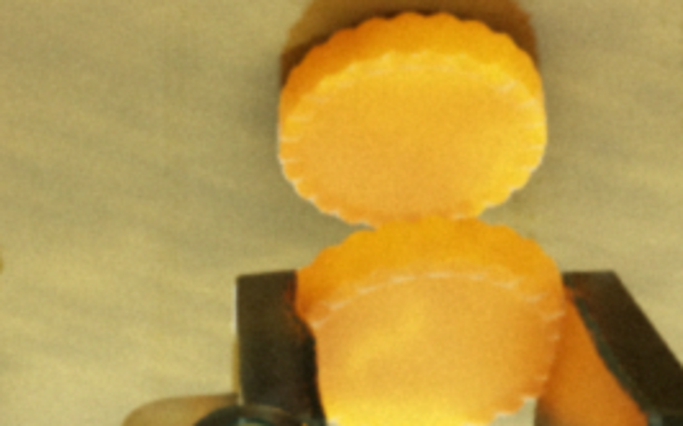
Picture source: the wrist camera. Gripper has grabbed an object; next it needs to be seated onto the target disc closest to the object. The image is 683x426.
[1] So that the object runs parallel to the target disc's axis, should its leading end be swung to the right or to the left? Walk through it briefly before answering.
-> Leading end at (419, 310)
10 mm back along its center line: (429, 380)
If it were straight, that would be at (422, 384)
The difference has a component of 7.0 px to the right
At about 9.31 px/mm, that's 7.0 / 9.31 = 0.8 mm
Its rear end leans asin(0.8 / 10) = 5° that way, so its leading end points to the left
Answer: Right
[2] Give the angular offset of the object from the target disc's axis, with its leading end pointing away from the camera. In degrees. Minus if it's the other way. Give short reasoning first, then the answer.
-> If it were straight, the object would be seen about 54° from end-on
It's seen about 51° from end-on
Its rear end leans 54 - 51 = 3° nearer to the camera, so its leading end points further from the camera
Answer: +3
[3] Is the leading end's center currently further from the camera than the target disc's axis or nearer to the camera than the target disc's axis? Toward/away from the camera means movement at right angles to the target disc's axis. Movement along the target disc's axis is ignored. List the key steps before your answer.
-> Leading end at (419, 310), target disc at (410, 149)
Gap along the axis ≈ 22.7 mm
Pushed straight on, it lands at (412, 159)
Its miss has a component of 9.7 px further from the camera
Scale that way ≈ 5.49 px/mm
Offset = 9.7 / 5.49 = 1.8 mm
Answer: Further
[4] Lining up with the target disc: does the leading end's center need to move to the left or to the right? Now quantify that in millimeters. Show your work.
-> Leading end at (419, 310), target disc at (410, 149)
Gap along the axis ≈ 22.7 mm
Pushed straight on, it lands at (412, 159)
Its miss has a component of 1.1 px to the right
Scale that way ≈ 8.41 px/mm
Offset = 1.1 / 8.41 = 0.1 mm
Answer: 0.1 mm left
